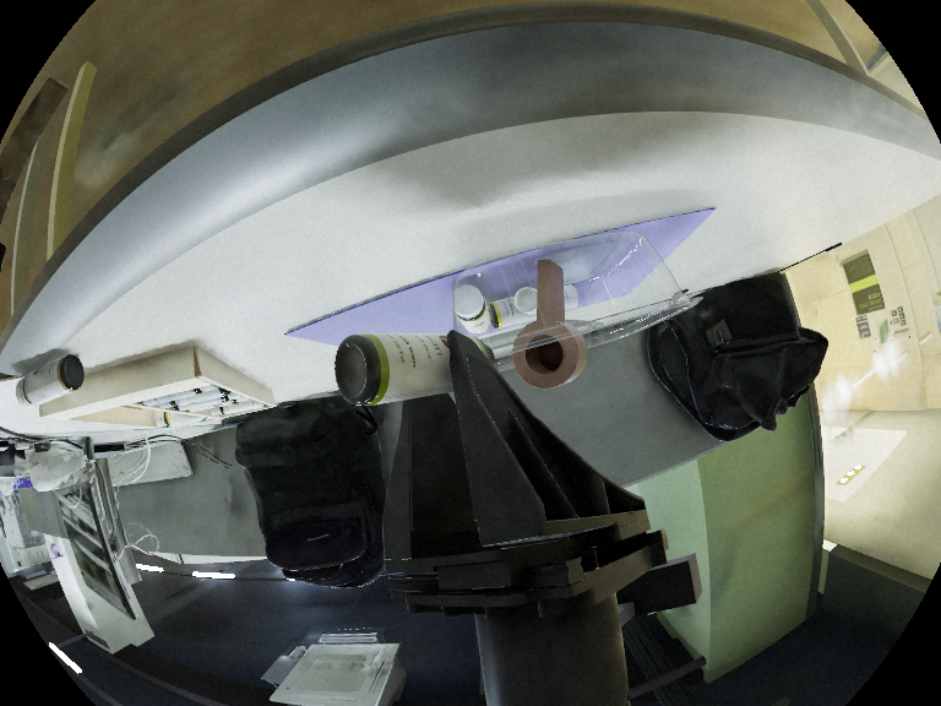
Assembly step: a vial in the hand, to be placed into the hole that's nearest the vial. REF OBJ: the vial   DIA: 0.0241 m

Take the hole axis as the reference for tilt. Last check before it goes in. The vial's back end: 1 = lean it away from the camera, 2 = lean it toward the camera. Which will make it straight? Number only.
2

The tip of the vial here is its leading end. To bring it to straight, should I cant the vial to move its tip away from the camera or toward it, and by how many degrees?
Tip away from the camera, 7°

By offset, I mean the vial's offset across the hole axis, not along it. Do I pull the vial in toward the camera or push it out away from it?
Pull it in toward the camera, 4.5 mm.
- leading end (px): (480, 360)
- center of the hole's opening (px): (543, 354)
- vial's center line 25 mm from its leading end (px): (444, 363)
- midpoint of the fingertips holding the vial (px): (441, 349)
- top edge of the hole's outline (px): (542, 334)
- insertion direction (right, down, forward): [0.50, -0.02, 0.87]
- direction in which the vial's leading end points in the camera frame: [0.61, -0.03, 0.79]

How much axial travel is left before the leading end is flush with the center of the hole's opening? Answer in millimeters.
Unclear at this size: roughly 70 to 94 mm. A closer look would help.
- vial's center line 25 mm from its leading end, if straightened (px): (450, 363)
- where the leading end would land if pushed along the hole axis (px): (537, 355)
